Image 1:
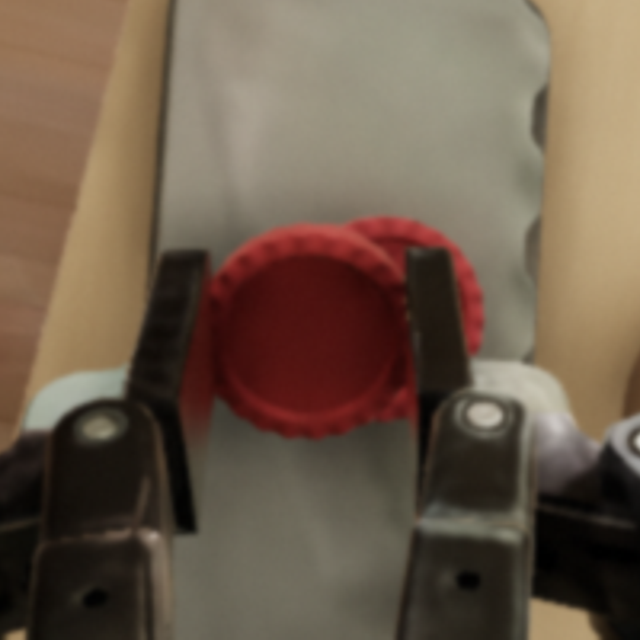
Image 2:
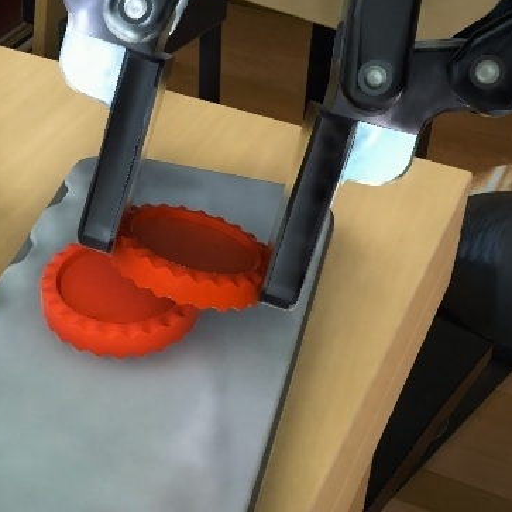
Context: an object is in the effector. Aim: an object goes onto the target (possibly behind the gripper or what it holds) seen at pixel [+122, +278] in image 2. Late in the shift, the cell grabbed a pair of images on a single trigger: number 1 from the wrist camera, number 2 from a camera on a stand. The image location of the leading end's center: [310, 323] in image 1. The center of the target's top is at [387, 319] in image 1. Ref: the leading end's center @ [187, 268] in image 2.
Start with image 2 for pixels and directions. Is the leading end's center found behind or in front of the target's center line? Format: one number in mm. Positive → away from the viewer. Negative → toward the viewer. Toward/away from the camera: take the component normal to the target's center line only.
-3.3
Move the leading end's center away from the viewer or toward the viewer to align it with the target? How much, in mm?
Away, 3.3 mm
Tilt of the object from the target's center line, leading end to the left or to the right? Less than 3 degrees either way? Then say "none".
Left
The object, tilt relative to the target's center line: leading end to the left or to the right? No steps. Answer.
Left
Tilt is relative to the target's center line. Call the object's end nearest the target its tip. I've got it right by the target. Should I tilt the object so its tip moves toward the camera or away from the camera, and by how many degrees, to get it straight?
Tip away from the camera, 12.8°
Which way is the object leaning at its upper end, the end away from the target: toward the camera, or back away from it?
Back away from it
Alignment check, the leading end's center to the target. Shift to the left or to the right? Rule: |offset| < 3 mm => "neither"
Left
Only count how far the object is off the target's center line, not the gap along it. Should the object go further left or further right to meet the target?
left
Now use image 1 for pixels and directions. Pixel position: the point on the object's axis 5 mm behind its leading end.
[308, 336]
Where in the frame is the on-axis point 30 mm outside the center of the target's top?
[436, 343]
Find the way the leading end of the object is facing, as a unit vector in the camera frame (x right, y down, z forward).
[-0.08, -0.23, 0.97]
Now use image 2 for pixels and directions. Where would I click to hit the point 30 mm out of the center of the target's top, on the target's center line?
[121, 151]
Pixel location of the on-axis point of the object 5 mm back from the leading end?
[193, 246]
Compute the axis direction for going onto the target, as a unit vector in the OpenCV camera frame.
[-0.03, 0.83, 0.56]
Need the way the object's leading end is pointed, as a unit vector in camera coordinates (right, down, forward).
[-0.27, 0.90, 0.35]
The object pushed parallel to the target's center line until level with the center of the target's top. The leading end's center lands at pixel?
[186, 290]
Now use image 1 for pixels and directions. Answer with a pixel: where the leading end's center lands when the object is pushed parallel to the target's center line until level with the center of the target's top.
[304, 319]
